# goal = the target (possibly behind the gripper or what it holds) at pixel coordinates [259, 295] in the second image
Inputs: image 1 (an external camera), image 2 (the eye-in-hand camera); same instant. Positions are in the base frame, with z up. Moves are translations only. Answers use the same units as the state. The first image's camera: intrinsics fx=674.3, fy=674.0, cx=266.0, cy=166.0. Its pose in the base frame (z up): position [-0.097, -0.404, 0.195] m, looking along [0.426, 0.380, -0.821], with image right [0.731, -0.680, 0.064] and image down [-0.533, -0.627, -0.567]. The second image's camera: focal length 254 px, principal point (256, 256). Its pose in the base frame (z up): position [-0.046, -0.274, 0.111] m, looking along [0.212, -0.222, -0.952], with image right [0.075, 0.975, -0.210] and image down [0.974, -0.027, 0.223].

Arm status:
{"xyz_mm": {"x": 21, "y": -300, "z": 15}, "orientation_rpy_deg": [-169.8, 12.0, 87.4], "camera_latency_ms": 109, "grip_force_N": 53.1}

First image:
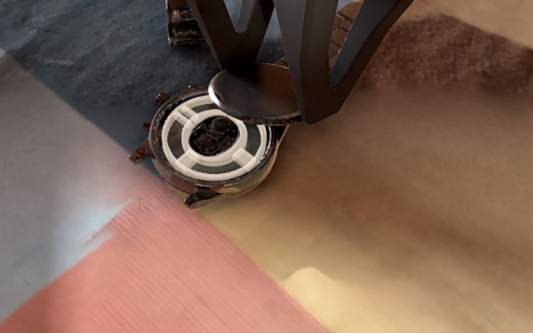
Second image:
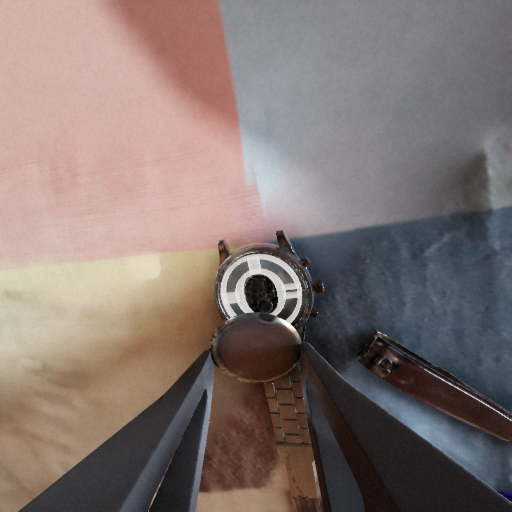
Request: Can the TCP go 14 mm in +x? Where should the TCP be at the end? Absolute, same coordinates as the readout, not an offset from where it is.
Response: {"x": 35, "y": -300, "z": 15}
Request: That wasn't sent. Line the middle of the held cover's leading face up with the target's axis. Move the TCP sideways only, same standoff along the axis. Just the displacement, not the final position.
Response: {"x": -21, "y": 2, "z": 0}
